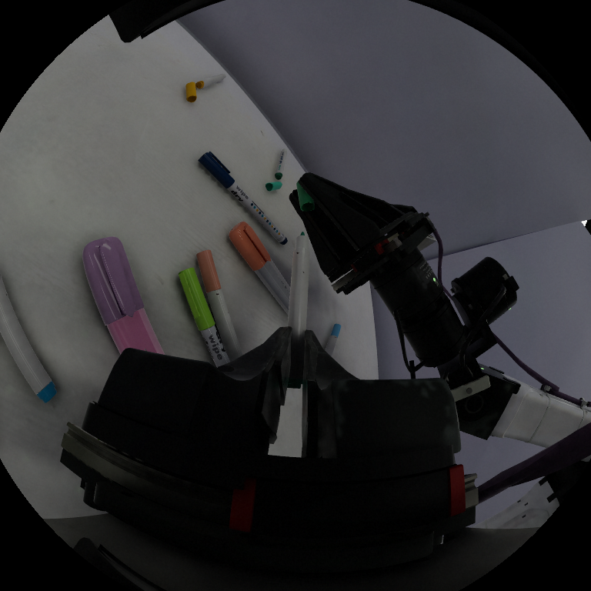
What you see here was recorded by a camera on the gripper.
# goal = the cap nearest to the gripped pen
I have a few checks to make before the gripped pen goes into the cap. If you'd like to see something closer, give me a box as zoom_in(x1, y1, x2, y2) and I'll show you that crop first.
zoom_in(260, 200, 360, 300)
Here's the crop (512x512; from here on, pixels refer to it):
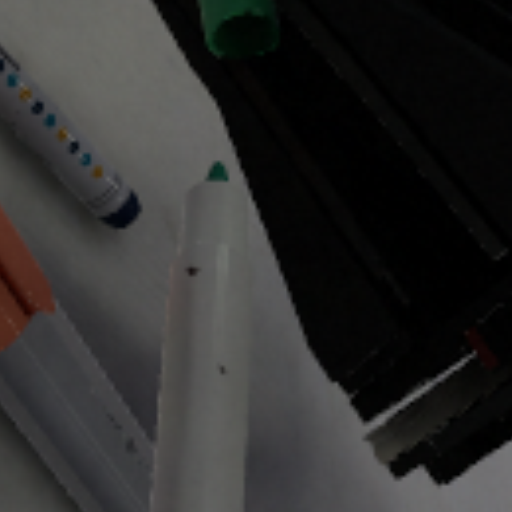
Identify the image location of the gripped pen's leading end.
(218, 163)
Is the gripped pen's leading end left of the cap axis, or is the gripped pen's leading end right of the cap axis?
Left
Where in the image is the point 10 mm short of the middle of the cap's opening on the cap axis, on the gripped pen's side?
(253, 82)
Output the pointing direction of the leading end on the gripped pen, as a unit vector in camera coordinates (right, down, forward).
[0.06, -0.93, 0.37]
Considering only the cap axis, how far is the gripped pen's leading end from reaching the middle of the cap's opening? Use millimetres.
23 mm
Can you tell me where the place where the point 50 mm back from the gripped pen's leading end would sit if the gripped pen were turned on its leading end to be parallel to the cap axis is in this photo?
(265, 471)
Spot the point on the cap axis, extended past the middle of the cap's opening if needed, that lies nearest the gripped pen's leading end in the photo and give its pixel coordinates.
(266, 146)
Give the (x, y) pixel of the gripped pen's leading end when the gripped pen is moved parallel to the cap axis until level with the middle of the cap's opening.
(200, 51)
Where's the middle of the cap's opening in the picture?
(244, 35)
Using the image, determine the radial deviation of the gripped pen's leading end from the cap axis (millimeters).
8 mm
